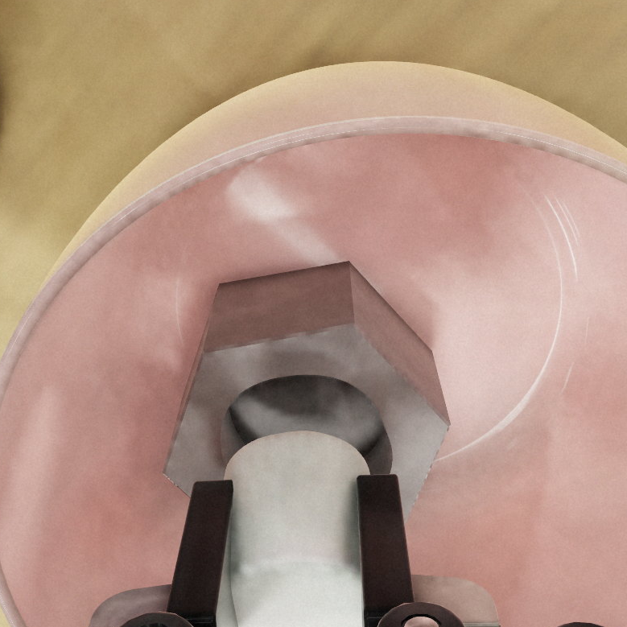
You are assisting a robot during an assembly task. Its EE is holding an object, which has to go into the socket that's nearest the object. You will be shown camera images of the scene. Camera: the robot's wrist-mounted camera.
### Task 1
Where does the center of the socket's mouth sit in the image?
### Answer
(304, 450)

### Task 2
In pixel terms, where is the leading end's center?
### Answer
(299, 473)

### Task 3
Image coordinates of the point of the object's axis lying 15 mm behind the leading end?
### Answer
(299, 541)

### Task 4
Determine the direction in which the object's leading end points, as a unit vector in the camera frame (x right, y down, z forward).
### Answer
[-0.01, -0.66, 0.75]

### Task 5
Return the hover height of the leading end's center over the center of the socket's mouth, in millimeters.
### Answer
11.6

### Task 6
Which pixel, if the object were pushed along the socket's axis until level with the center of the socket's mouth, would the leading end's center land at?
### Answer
(300, 440)

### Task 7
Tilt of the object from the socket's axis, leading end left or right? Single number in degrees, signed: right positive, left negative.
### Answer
-1

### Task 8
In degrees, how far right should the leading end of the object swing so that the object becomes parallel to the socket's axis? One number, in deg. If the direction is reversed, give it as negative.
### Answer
+1

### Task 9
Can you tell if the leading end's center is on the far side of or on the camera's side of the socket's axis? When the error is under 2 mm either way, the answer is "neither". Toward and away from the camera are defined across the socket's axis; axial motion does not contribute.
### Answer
Camera's side

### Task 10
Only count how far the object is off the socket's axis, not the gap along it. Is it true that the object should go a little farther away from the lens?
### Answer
Yes

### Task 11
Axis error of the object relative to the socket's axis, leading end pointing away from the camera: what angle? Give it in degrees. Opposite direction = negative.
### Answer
-19

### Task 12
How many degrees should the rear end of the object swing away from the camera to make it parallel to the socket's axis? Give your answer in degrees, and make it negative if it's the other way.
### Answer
-19

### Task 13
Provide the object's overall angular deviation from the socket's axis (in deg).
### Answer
19
